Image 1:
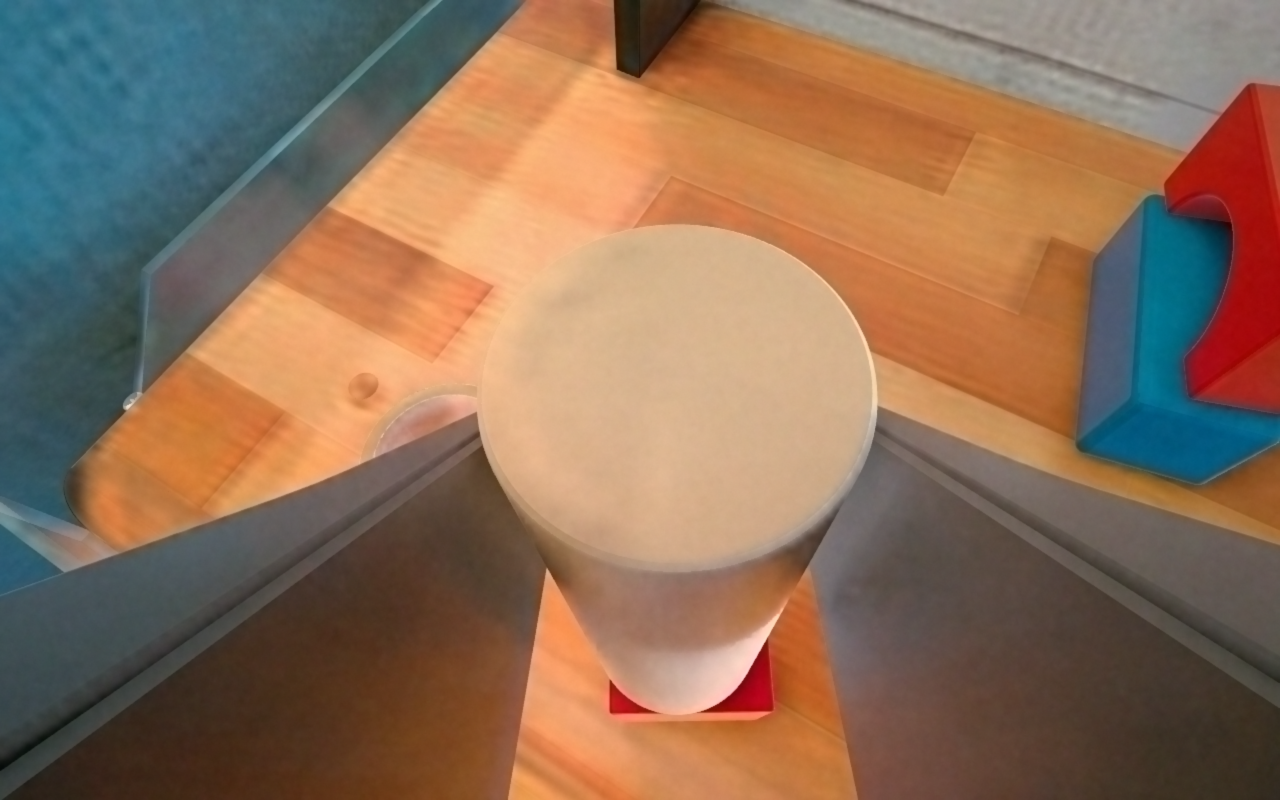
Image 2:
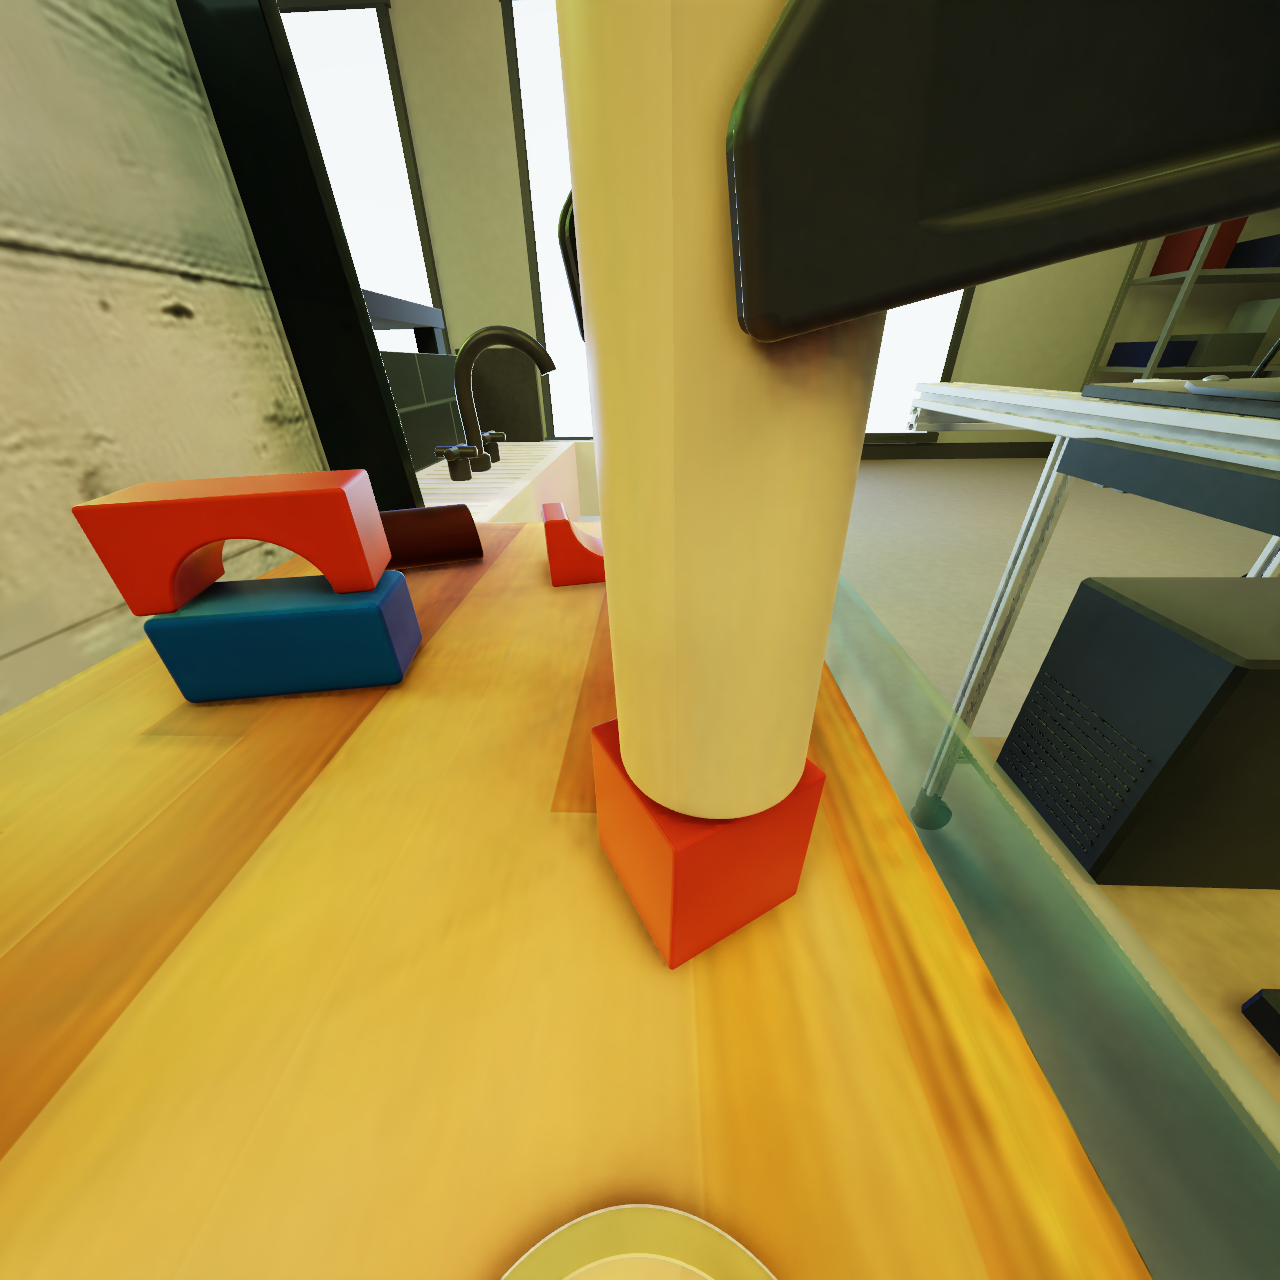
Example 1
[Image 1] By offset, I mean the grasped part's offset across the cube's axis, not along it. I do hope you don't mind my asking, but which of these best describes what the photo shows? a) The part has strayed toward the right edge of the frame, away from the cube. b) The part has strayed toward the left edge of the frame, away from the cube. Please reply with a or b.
b
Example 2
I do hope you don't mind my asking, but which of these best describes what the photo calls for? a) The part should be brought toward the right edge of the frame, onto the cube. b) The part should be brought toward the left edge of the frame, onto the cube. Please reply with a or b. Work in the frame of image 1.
a
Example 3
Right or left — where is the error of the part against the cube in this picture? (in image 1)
Left
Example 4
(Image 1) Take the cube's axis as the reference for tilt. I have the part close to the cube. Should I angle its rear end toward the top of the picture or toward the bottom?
Bottom
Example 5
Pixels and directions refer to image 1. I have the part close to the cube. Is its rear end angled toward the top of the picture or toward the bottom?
Top
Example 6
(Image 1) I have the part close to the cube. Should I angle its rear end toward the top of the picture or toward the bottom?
Bottom
